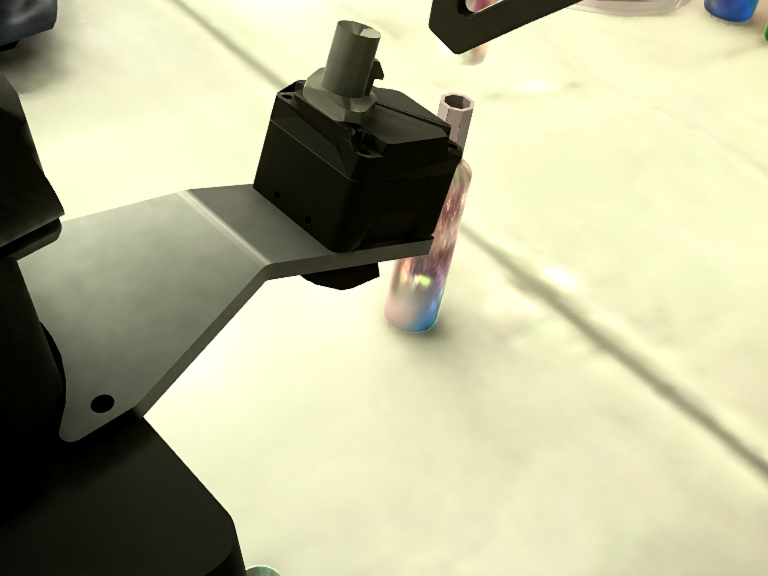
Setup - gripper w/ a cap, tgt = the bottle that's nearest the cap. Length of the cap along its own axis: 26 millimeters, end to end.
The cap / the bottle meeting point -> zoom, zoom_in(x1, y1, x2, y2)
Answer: zoom_in(350, 0, 540, 190)
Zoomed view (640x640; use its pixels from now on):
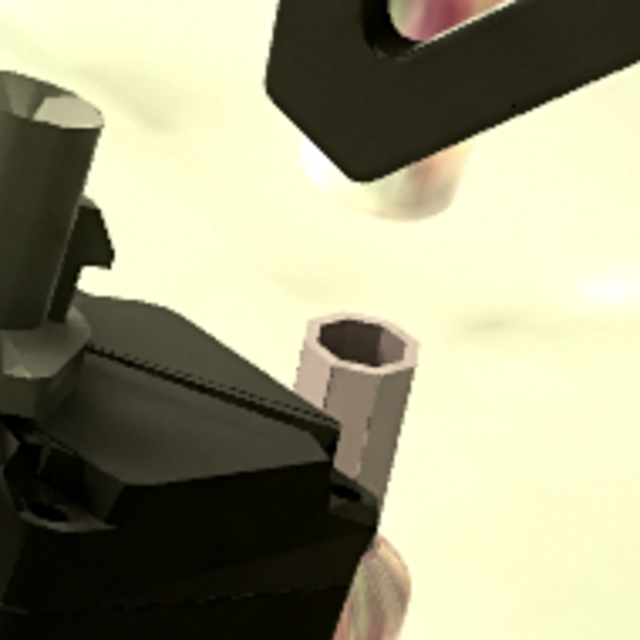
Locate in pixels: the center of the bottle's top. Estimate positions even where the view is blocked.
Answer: [362, 342]
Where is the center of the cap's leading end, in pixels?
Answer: [375, 180]
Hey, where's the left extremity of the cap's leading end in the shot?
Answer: [297, 153]
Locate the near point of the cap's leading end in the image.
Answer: [365, 219]
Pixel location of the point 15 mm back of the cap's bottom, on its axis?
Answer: [421, 53]
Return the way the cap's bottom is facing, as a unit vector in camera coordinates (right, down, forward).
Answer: [-0.27, 0.71, 0.65]
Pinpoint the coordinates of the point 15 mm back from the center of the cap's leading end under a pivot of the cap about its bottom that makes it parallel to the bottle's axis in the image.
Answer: [404, 45]
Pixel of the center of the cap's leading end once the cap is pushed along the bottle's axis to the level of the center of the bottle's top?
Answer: [345, 314]
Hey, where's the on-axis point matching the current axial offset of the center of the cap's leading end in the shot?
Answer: [392, 207]
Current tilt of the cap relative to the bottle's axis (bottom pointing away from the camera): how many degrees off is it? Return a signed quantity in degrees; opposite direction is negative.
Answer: 2.2
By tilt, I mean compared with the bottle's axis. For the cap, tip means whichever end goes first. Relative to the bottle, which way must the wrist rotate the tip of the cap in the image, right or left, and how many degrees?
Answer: Right, 7.2 degrees
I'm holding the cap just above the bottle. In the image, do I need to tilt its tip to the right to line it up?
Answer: Yes
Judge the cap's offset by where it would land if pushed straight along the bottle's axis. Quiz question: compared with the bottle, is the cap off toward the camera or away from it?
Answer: Away from it
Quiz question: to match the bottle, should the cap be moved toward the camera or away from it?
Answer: Toward it
